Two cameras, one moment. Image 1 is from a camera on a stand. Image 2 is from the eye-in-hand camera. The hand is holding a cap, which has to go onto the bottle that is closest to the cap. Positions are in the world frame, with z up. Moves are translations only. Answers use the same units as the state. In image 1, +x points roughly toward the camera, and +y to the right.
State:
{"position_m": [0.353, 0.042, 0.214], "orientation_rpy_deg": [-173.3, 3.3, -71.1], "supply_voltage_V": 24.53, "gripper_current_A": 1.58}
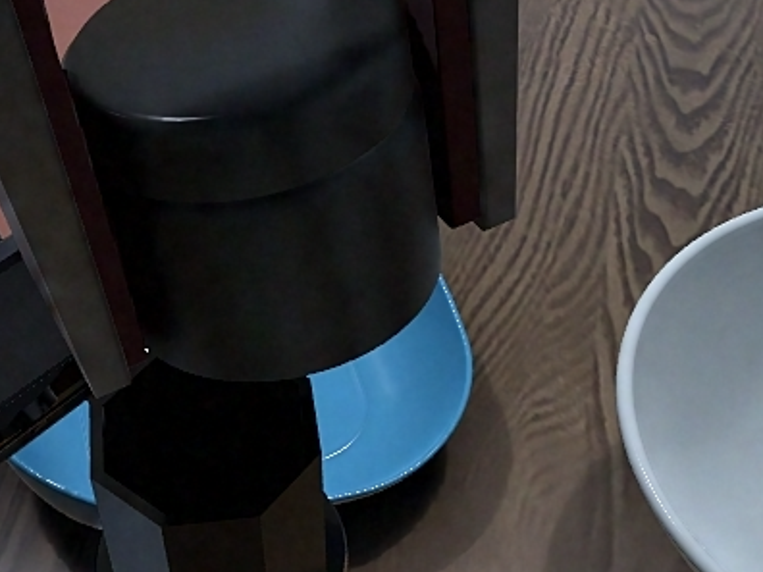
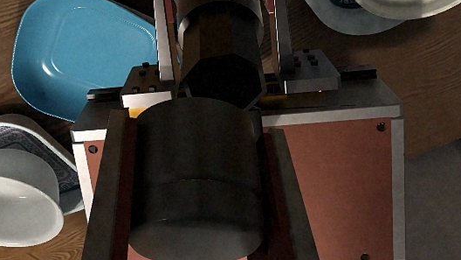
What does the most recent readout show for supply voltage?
24.53 V
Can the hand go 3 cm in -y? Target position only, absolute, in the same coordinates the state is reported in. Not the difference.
[0.353, 0.012, 0.214]
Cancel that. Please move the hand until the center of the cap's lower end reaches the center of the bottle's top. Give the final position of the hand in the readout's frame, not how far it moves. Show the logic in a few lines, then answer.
Now at [0.353, 0.042, 0.214]
Move by [0.003, -0.010, -0.019]
x: 0.353 + 0.003 = 0.356
y: 0.042 - 0.010 = 0.032
z: 0.214 - 0.019 = 0.195
Final answer: [0.356, 0.032, 0.195]
